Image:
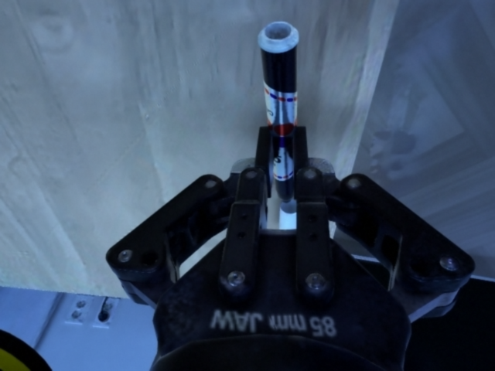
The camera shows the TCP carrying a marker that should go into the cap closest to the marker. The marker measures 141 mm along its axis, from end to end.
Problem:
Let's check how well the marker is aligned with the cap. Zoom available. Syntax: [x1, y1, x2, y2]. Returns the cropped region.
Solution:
[250, 150, 350, 250]
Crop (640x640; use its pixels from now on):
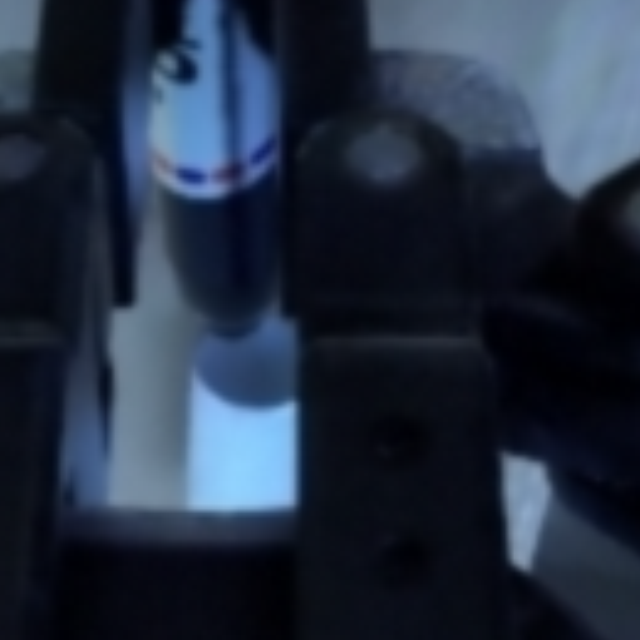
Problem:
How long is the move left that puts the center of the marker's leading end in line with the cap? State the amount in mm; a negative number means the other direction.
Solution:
-3
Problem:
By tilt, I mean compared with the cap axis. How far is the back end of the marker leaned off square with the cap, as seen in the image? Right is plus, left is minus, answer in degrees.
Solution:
-3°
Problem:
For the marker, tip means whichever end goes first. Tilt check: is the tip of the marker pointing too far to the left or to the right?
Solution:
right
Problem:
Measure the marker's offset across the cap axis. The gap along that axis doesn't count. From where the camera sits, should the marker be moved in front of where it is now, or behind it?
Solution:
in front
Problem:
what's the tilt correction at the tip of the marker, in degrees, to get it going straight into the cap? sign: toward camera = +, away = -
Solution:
+14°
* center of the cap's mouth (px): x=255, y=361
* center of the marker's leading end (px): x=232, y=334
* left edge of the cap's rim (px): x=194, y=356
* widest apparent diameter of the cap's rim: 123 px
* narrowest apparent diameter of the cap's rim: 91 px
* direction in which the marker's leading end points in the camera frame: [0.12, 0.52, 0.85]
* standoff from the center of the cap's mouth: 2 mm
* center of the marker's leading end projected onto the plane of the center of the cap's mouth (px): x=232, y=344
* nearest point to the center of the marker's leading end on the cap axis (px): x=256, y=352
